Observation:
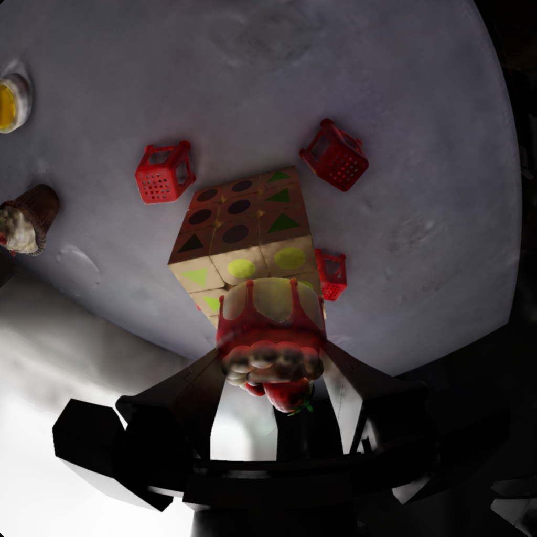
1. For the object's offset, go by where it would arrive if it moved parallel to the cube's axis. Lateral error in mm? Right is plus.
8.8 mm

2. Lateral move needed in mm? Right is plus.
-8.8 mm

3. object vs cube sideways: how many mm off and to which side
8.8 mm, right
